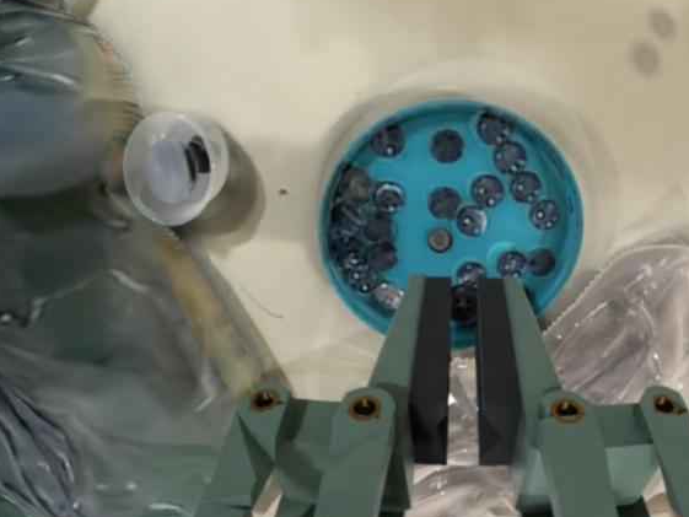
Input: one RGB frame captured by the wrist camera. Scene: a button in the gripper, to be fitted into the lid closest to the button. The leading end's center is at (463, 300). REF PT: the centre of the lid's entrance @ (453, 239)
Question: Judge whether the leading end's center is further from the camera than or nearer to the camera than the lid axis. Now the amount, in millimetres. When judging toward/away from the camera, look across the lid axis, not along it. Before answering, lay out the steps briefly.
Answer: Leading end at (463, 300), lid at (453, 239)
Gap along the axis ≈ 35.4 mm
Pushed straight in, it lands at (454, 255)
Its miss has a component of 16.2 px further from the camera
Scale that way ≈ 2.47 px/mm
Offset = 16.2 / 2.47 = 6.6 mm
Final answer: 6.6 mm further

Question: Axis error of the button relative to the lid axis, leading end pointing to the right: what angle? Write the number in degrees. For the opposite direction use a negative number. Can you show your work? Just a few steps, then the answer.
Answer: Leading end at (463, 300)
10 mm back along its center line: (463, 320)
If it were straight, that would be at (467, 317)
The difference has a component of 4.0 px to the left
At about 3.56 px/mm, that's 4.0 / 3.56 = 1.1 mm
Its tail end leans asin(1.1 / 10) = 6° that way, so its leading end points to the right
Final answer: 6
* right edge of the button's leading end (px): (485, 297)
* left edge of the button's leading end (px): (442, 303)
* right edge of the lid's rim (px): (579, 215)
